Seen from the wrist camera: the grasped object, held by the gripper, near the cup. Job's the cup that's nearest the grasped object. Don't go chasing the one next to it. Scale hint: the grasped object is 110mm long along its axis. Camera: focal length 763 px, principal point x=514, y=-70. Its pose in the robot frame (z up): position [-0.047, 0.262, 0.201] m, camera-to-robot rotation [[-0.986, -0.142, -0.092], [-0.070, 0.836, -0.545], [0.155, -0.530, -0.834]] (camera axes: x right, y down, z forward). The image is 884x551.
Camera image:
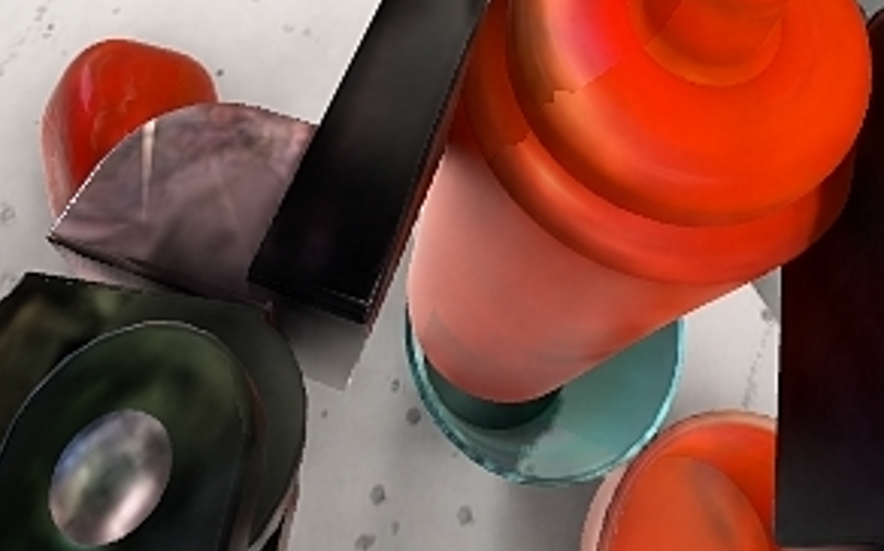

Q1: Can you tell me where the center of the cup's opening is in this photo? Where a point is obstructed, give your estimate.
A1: x=548, y=315
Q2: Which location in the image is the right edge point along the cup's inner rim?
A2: x=678, y=317
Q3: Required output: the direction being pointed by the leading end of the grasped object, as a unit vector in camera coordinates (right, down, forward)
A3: [-0.17, 0.53, 0.83]
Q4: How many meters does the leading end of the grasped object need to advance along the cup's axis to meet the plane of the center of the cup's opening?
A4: Unclear from nearly end-on: about 0.000 to 0.005 m. A look from the side would settle it.
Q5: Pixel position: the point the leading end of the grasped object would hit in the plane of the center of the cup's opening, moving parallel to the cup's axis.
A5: x=505, y=287
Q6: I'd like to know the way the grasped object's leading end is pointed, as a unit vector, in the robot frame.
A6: [0.01, 0.00, -1.00]
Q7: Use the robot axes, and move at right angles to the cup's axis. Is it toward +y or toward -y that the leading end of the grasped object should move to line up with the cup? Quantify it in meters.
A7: 0.004 m +y
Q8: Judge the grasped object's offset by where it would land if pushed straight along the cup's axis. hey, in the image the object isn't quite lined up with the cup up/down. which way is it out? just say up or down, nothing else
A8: up
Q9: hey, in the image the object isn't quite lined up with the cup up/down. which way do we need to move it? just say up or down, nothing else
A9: down
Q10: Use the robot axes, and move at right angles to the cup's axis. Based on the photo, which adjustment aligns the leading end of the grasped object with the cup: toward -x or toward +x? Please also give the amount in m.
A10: 0.008 m -x
